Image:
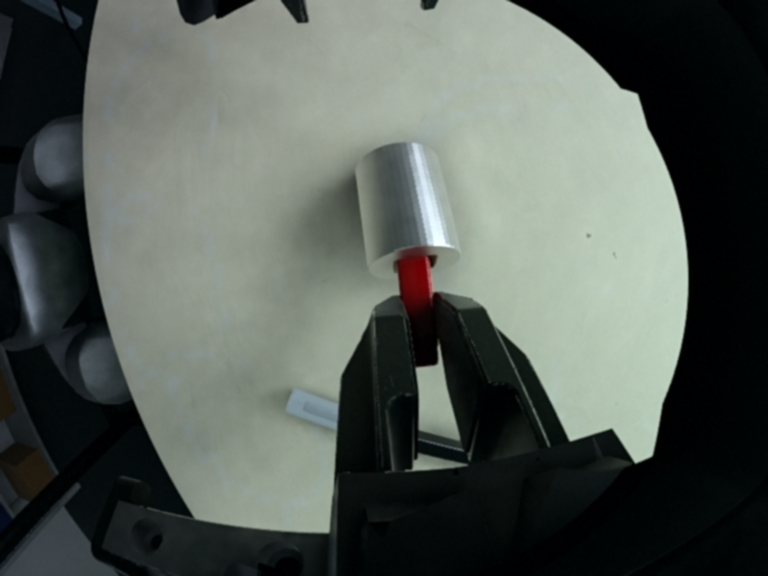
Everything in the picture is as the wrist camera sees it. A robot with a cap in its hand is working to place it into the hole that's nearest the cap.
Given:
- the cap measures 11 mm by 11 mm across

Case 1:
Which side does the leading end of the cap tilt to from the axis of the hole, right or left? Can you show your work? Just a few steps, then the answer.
Leading end at (413, 262)
30 mm back along its center line: (422, 351)
If it were straight, that would be at (428, 350)
The difference has a component of 5.8 px left
At about 3.11 px/mm, that's 5.8 / 3.11 = 1.9 mm
Its back end leans asin(1.9 / 30) = 4° that way, so its leading end points right
Answer: right

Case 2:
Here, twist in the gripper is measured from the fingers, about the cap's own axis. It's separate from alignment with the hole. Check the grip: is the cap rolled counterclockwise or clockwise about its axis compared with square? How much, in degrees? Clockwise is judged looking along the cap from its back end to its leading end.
10° counterclockwise

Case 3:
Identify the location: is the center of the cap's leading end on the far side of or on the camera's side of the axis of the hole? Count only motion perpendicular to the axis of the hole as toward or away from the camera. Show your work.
Leading end at (413, 262), hole at (415, 264)
Gap along the axis ≈ 1.0 mm
Pushed straight in, it lands at (413, 259)
Its miss has a component of 4.7 px towards the camera
Scale that way ≈ 0.93 px/mm
Offset = 4.7 / 0.93 = 5.1 mm
Answer: camera's side

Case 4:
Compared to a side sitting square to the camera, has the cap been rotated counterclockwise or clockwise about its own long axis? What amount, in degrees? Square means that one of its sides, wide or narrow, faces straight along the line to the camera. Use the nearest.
4° counterclockwise

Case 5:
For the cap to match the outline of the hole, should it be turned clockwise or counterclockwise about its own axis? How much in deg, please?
8° clockwise

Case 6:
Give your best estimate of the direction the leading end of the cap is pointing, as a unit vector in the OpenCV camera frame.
[-0.07, -0.96, 0.27]

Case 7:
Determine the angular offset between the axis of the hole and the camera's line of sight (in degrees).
71

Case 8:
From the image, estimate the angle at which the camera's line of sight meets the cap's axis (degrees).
71

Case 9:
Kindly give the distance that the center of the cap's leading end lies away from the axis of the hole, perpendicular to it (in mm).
5.0
